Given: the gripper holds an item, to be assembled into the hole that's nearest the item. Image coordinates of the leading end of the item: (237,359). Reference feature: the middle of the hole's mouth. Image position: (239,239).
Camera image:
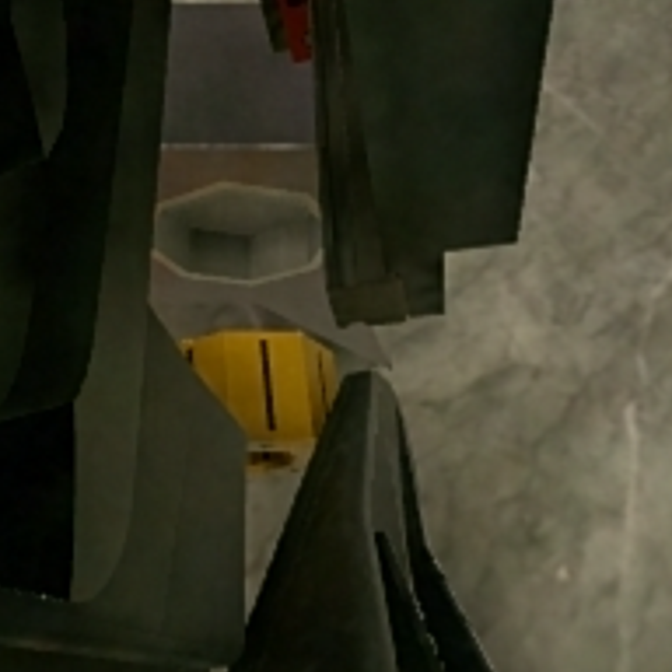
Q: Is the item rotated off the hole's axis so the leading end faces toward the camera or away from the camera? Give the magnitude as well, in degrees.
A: 2° toward
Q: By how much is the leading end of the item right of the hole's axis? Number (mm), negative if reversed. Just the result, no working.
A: 0
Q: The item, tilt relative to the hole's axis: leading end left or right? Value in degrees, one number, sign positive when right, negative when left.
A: -5
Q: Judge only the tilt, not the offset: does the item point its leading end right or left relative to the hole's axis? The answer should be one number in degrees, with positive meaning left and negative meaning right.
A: 5
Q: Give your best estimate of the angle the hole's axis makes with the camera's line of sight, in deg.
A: 60
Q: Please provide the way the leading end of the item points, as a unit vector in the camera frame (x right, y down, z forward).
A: [-0.07, -0.89, 0.45]
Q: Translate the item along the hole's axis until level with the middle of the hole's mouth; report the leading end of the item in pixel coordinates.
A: (238,239)
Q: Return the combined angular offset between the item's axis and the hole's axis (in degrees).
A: 5
